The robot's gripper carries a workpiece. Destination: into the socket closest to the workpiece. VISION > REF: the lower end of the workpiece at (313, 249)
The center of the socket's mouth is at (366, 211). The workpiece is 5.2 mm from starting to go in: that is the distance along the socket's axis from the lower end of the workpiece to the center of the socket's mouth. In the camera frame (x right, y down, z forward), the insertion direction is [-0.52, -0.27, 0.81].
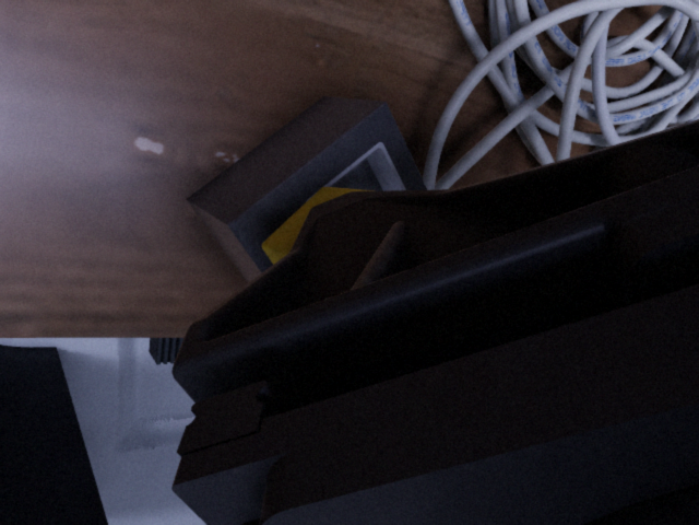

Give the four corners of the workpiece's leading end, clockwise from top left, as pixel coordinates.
(258, 244), (322, 184), (362, 253), (305, 313)

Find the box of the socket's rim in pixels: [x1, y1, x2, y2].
[309, 146, 416, 273]

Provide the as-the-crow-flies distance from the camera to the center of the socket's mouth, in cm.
17.2 cm

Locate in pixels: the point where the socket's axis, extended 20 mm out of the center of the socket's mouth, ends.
(407, 226)

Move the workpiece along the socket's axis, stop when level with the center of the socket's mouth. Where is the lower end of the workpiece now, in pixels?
(305, 245)

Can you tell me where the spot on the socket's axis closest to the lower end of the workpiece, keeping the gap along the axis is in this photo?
(376, 214)

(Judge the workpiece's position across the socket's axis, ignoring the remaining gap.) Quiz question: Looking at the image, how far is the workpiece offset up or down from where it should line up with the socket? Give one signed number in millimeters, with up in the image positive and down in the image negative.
-15.8 mm

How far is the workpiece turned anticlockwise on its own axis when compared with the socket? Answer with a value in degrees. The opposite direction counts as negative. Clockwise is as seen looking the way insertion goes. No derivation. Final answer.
-1

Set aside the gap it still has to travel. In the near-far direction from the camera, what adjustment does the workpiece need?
Move it farther from the camera.

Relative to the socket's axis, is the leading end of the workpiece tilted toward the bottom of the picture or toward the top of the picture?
down

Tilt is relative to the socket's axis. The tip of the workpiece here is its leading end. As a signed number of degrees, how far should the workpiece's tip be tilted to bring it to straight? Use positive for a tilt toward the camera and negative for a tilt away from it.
-6°

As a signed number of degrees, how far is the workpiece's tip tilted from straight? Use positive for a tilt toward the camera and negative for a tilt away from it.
+6°

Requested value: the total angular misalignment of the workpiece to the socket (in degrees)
11°

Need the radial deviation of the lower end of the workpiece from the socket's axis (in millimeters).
21.3 mm
